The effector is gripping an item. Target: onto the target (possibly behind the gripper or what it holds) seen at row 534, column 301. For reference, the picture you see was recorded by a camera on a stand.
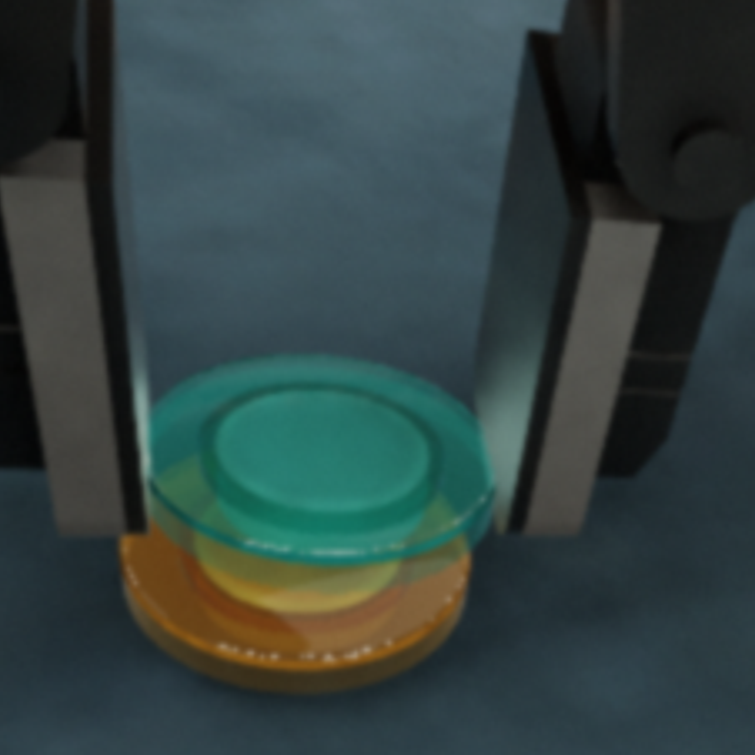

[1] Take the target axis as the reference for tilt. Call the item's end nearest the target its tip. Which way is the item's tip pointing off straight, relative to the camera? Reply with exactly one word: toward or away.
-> toward
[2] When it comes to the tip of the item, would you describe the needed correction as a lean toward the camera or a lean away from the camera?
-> Away
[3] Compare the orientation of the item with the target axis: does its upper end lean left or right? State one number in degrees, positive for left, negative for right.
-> -0.4
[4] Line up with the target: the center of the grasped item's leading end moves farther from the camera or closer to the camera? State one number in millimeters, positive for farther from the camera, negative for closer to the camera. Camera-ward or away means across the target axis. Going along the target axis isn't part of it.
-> -2.1
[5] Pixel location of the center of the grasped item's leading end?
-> [322, 496]
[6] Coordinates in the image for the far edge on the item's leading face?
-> [323, 402]
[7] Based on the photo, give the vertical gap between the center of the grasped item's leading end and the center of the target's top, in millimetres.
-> 2.8
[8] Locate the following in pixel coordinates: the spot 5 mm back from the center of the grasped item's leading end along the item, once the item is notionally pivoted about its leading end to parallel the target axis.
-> [323, 453]
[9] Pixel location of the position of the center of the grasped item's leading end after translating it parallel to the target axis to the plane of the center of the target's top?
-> [322, 520]
